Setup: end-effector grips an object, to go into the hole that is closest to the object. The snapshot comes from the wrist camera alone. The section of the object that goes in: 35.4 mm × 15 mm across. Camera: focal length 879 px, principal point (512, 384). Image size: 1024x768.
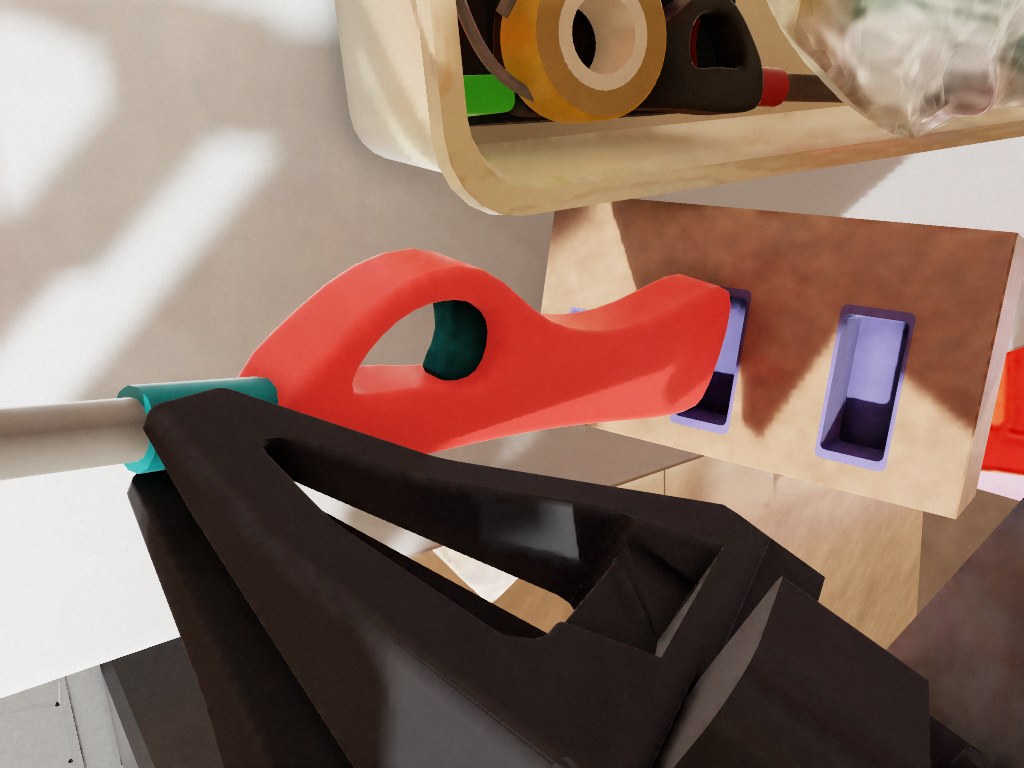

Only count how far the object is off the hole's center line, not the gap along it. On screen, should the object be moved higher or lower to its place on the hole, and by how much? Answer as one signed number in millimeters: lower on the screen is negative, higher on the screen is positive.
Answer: -4.9 mm
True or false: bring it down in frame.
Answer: True
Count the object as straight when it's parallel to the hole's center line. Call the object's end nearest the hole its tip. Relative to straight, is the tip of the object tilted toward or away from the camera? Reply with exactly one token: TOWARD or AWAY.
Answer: TOWARD
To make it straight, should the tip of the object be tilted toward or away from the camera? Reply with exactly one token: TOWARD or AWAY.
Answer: AWAY
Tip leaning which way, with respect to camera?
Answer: Toward the camera.
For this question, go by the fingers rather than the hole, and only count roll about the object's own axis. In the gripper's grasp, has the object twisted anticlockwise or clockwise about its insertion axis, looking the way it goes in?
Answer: Anticlockwise
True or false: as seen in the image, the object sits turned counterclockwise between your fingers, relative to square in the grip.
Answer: True
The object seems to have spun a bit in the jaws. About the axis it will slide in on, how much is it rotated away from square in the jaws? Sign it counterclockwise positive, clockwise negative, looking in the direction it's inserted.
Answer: 16°
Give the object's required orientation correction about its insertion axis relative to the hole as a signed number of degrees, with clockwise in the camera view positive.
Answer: -8°
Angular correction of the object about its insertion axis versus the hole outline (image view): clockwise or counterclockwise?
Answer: counterclockwise
